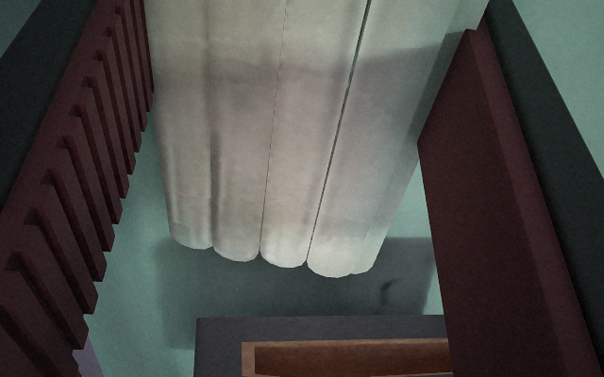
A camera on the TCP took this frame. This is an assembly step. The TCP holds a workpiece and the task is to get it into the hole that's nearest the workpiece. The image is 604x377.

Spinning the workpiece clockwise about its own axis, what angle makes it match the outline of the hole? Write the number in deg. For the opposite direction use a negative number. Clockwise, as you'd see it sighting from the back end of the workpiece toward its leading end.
-13
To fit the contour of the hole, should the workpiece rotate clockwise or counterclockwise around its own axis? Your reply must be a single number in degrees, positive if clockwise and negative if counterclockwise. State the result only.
-13
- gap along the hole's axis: 6.1 mm
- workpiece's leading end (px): [268, 258]
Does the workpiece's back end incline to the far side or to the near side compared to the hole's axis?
near side
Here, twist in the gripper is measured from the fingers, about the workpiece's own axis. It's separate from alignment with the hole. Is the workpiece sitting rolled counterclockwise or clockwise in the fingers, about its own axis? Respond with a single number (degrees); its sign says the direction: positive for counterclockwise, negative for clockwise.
-8
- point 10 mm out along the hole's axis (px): [377, 337]
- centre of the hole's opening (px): [366, 358]
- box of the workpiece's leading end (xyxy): [180, 232, 356, 280]
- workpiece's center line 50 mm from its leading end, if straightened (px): [296, 73]
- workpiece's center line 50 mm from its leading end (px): [293, 82]
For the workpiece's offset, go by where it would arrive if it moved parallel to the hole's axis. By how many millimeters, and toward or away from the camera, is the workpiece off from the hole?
12.5 mm away from the camera.
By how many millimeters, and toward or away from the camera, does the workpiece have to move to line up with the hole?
12.5 mm toward the camera.
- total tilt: 3 deg
